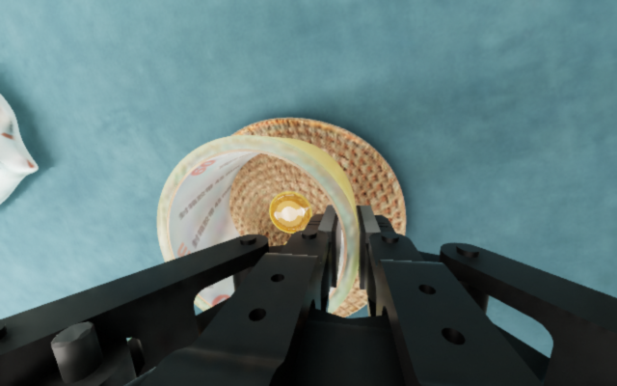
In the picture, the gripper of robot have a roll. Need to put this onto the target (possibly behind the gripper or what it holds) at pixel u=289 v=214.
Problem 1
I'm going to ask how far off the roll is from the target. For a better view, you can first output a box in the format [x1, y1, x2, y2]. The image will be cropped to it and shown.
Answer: [190, 100, 370, 280]
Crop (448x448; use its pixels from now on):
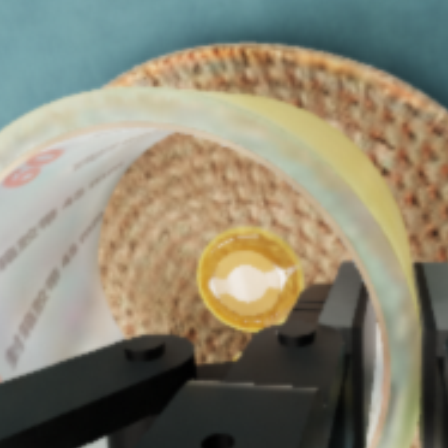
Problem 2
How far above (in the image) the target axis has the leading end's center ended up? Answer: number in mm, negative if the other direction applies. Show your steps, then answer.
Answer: Leading end at (236,271), target at (246,283)
Gap along the axis ≈ 6.1 mm
Pushed straight on, it lands at (242,264)
Its miss has a component of 18.7 px toward the top of the picture
Scale that way ≈ 3.53 px/mm
Offset = 18.7 / 3.53 = 5.3 mm
Answer: +5.3
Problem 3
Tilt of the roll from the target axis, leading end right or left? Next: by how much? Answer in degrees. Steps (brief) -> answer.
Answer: Leading end at (236,271)
30 mm back along its center line: (197,313)
If it were straight, that would be at (197,313)
The difference has a component of 0.3 px right
At about 4.6 px/mm, that's 0.3 / 4.6 = 0.1 mm
Its back end leans asin(0.1 / 30) = 0° that way
Answer: 0 degrees
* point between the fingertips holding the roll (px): (394,321)
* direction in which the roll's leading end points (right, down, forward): [0.17, -0.22, 0.96]
